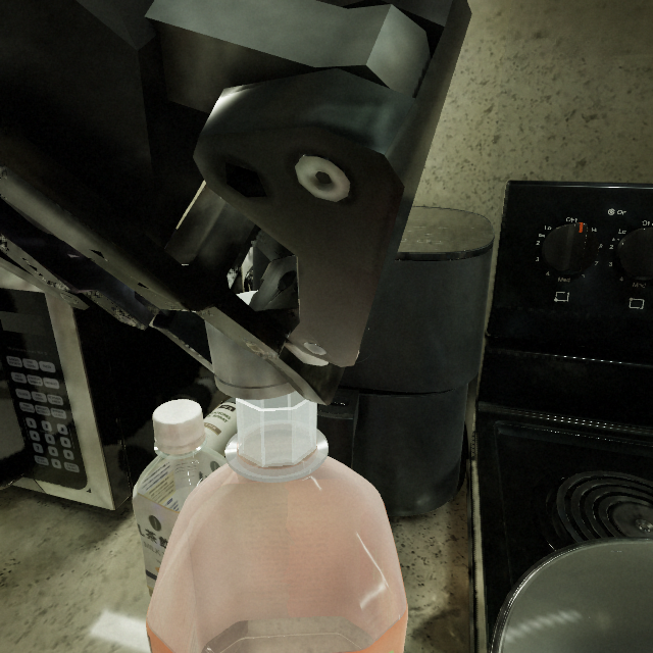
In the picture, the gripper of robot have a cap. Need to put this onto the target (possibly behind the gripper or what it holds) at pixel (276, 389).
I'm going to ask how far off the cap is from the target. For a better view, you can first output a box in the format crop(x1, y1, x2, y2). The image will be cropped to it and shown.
crop(160, 290, 360, 490)
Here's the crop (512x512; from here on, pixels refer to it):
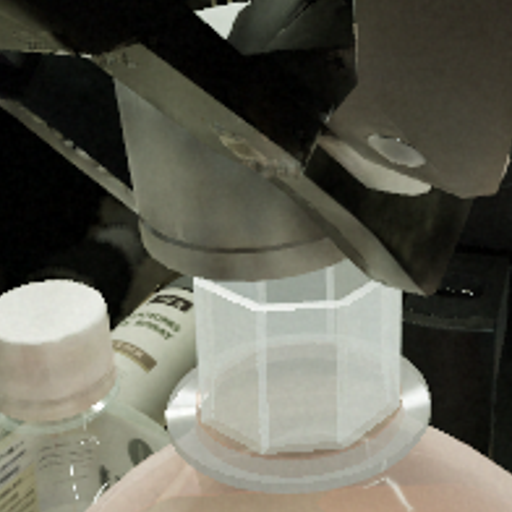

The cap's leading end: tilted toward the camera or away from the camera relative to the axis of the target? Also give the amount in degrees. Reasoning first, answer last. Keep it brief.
Leading end at (272, 215)
10 mm back along its center line: (261, 143)
If it were straight, that would be at (269, 141)
The difference has a component of 1.6 px toward the camera
At about 3.27 px/mm, that's 1.6 / 3.27 = 0.5 mm
Its tail end leans asin(0.5 / 10) = 3° that way, so its leading end points away from the camera
Answer: 3° away

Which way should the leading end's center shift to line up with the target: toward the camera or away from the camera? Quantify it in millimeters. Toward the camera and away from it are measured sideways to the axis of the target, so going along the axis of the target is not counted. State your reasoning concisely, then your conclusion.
Leading end at (272, 215), target at (298, 255)
Gap along the axis ≈ 4.1 mm
Pushed straight on, it lands at (274, 244)
Its miss has a component of 12.3 px away from the camera
Scale that way ≈ 3.88 px/mm
Offset = 12.3 / 3.88 = 3.2 mm
Answer: 3.2 mm toward

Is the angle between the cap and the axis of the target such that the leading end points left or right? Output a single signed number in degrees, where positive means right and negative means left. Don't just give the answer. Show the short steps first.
Leading end at (272, 215)
10 mm back along its center line: (261, 143)
If it were straight, that would be at (269, 141)
The difference has a component of 8.3 px left
At about 8.34 px/mm, that's 8.3 / 8.34 = 1.0 mm
Its tail end leans asin(1.0 / 10) = 6° that way, so its leading end points right
Answer: 6
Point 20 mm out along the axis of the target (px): (292, 104)
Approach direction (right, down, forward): [-0.01, 0.93, 0.36]
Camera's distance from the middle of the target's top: 14.4 cm
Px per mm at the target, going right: 8.1
